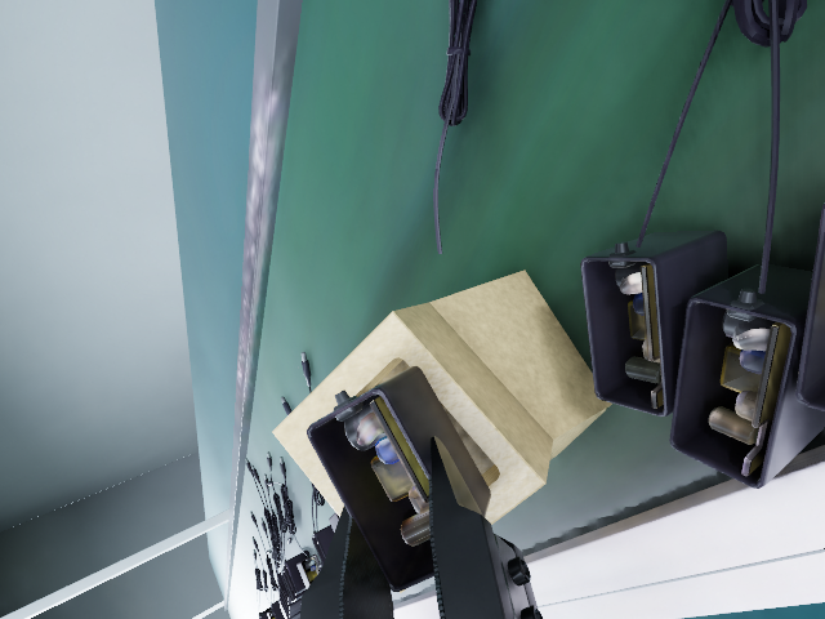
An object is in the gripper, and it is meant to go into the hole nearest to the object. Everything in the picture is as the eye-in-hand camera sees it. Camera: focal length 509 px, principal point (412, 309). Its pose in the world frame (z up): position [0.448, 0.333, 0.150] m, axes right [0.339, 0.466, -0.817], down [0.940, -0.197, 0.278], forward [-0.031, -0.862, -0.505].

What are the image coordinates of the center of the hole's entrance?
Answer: (420, 438)
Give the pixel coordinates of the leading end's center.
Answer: (423, 445)
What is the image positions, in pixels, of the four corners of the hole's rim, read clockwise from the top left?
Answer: (344, 405), (398, 353), (503, 474), (442, 523)
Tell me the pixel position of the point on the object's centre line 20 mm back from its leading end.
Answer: (406, 465)
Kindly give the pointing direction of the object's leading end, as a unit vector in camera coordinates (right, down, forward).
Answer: [0.27, -0.04, 0.96]
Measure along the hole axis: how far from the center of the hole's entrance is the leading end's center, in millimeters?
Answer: 1.3 mm
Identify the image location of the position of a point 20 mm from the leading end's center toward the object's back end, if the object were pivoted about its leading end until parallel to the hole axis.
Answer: (403, 467)
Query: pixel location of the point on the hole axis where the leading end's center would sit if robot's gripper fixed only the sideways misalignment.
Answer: (419, 439)
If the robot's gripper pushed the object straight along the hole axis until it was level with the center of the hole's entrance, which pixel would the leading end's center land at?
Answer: (424, 444)
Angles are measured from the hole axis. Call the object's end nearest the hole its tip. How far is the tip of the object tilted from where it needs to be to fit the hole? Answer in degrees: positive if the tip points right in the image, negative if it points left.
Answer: -3°
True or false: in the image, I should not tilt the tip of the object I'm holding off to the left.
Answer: True
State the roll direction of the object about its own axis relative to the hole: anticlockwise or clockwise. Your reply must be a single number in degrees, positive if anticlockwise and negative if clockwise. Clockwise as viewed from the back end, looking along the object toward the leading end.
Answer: -12
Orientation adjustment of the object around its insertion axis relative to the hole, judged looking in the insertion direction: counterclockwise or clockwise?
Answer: counterclockwise
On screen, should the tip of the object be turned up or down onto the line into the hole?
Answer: up
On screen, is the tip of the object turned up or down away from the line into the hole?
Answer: down
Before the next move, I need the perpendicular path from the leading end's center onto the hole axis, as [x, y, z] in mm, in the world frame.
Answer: [-2.1, -0.5, 0.5]
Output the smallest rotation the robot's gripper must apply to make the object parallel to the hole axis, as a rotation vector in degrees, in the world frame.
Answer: [4, 1, -1]
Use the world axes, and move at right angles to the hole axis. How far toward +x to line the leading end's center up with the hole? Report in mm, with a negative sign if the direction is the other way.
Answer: -2.1
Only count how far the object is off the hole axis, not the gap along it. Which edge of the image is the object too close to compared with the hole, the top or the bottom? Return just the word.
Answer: bottom
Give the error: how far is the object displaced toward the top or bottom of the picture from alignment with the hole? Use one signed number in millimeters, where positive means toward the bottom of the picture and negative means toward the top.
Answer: +1.7 mm
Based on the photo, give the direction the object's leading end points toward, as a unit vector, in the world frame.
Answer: [0.02, -0.70, -0.71]
